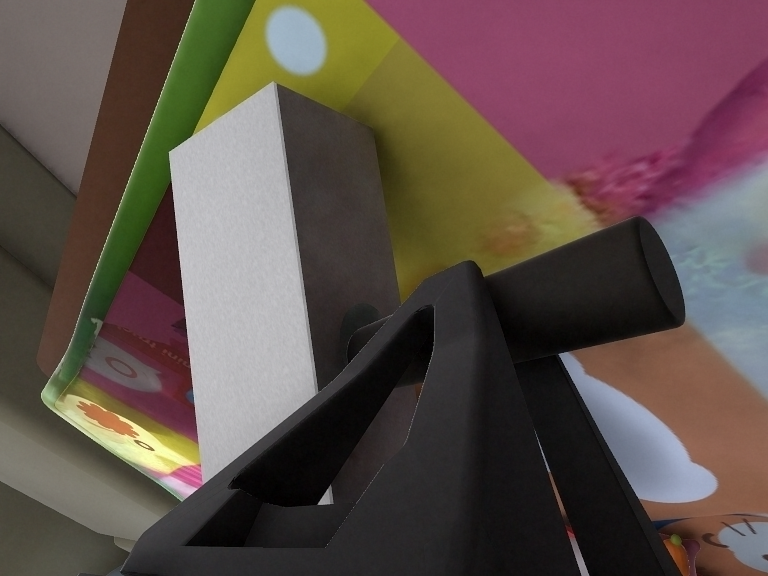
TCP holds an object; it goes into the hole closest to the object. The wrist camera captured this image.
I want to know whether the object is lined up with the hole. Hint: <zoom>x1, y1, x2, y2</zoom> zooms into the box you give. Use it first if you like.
<zoom>250, 100, 700, 550</zoom>
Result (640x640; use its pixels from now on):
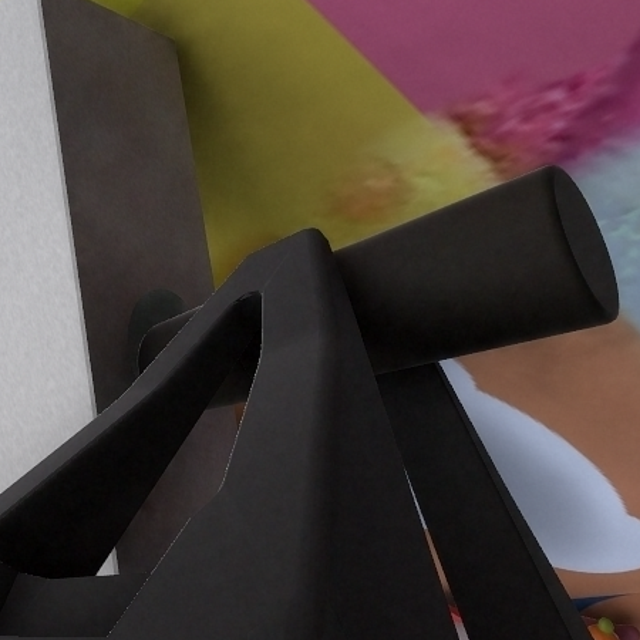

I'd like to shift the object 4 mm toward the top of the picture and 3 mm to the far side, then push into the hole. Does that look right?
No. Tilt the object's rear end 6° toward the bottom of the picture and 7° to the far side, pivoting on its leading end. Then make that move, and slide it straight in.
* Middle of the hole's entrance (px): (168, 347)
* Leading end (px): (171, 368)
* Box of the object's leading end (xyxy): [135, 323, 203, 415]
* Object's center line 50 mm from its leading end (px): (405, 296)
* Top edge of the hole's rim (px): (158, 288)
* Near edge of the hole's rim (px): (128, 353)
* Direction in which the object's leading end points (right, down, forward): [-0.70, 0.31, 0.65]
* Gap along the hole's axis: 2 mm
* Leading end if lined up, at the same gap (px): (177, 345)
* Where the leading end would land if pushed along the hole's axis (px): (161, 370)
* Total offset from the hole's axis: 5 mm
